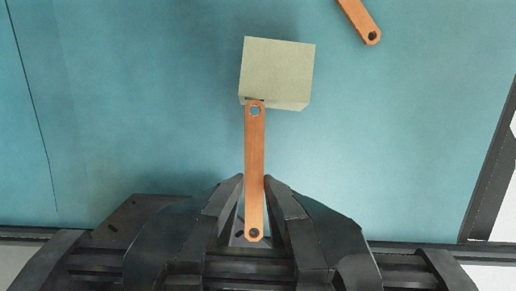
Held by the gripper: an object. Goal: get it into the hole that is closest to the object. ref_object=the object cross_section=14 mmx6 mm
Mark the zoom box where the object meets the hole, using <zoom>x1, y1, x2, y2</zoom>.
<zoom>210, 70, 310, 170</zoom>
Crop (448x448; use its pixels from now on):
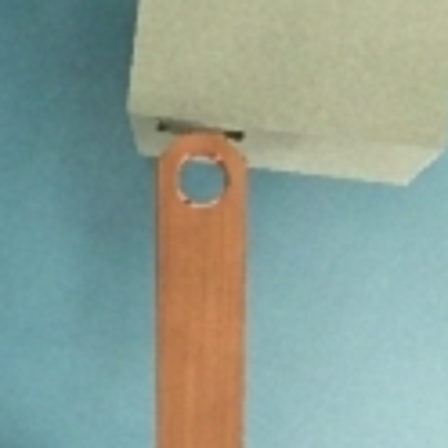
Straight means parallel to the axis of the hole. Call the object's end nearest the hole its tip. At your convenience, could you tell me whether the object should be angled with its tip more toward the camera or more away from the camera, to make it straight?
Away
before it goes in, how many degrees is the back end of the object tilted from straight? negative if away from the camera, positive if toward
-8°
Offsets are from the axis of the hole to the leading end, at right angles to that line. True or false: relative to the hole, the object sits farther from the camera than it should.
False
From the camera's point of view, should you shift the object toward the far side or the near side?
The far side
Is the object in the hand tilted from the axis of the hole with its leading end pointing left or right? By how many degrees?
left, 6°
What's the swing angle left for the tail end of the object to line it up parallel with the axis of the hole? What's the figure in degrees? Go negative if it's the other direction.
+6
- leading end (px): [201, 134]
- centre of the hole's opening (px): [200, 131]
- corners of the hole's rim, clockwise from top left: [155, 121], [245, 131], [243, 141], [156, 131]
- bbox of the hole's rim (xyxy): [155, 121, 245, 141]
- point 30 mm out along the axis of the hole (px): [179, 312]
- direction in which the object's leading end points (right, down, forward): [0.01, -0.99, -0.12]
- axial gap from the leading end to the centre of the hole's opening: 2 mm
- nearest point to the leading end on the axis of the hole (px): [198, 146]
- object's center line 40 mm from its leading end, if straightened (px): [173, 390]
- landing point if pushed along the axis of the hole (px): [203, 119]
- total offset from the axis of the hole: 8 mm
